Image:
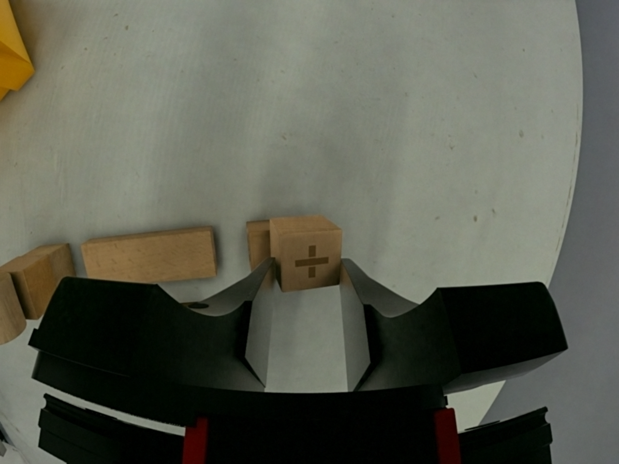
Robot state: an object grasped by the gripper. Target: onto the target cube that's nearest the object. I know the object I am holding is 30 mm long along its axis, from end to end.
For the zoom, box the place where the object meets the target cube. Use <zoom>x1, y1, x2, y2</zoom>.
<zoom>220, 180, 360, 320</zoom>
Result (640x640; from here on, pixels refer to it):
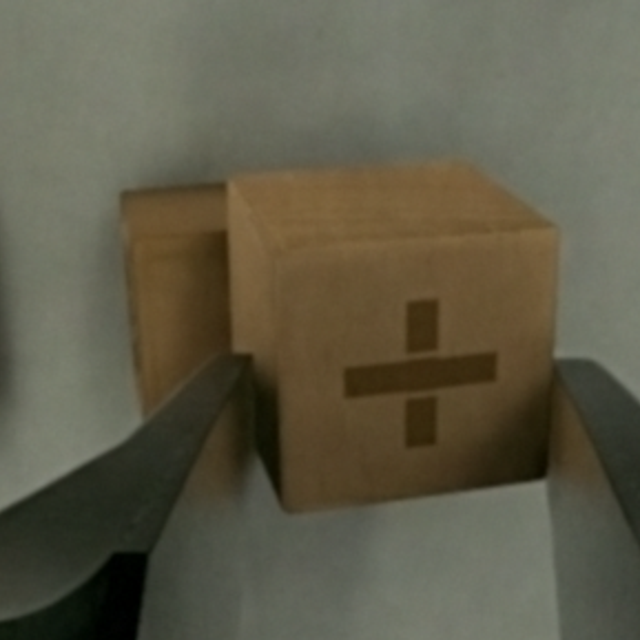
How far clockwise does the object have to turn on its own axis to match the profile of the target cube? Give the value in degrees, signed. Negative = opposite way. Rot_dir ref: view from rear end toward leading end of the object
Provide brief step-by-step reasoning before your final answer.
Across its leading end, its midline runs from [229, 292] to [465, 272]
Matched to the target cube, that would run from [229, 295] to [465, 270]
So it's rolled about 1° clockwise
Answer: -1
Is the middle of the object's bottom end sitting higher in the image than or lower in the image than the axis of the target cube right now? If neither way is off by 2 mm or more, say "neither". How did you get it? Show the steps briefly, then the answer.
Leading end at [349, 282], target cube at [259, 344]
Gap along the axis ≈ 3.1 mm
Pushed straight on, it lands at [344, 275]
Its miss has a component of 62.5 px up in the image
Scale that way ≈ 7.62 px/mm
Offset = 62.5 / 7.62 = 8.2 mm
Answer: higher
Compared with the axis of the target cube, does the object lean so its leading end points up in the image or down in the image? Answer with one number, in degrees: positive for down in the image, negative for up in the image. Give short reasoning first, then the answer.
Leading end at [349, 282]
30 mm back along its center line: [422, 374]
If it were straight, that would be at [413, 361]
The difference has a component of 13.8 px down in the image
At about 9.16 px/mm, that's 13.8 / 9.16 = 1.5 mm
Its rear end leans asin(1.5 / 30) = 3° that way, so its leading end points up in the image
Answer: -3
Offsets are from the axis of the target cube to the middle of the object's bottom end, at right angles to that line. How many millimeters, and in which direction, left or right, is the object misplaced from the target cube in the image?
11.1 mm, right
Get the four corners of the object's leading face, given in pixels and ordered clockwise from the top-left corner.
[225, 173], [467, 157], [462, 380], [234, 405]
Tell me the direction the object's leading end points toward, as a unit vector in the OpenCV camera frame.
[-0.29, -0.29, 0.91]
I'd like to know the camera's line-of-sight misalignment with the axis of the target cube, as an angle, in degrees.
20
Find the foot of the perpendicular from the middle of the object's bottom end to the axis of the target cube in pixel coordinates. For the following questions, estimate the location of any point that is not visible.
[262, 352]
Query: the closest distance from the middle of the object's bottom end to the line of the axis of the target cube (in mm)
13.8
